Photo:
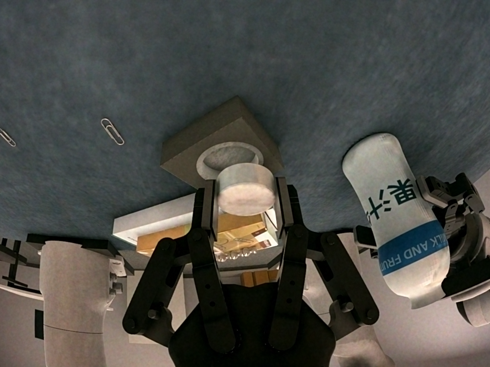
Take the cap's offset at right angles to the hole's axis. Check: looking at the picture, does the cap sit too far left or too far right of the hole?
Too far right
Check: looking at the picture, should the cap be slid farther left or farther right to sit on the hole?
Farther left
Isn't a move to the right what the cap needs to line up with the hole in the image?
No
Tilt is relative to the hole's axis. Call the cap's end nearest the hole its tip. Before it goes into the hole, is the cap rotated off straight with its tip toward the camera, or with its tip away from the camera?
It's rotated with its tip away from the camera.
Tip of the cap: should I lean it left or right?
Left.
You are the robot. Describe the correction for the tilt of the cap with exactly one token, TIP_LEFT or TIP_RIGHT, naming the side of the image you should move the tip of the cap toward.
TIP_LEFT
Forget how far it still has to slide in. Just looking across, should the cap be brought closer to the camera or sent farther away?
closer
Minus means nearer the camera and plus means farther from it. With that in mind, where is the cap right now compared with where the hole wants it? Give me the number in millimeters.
+4.9 mm
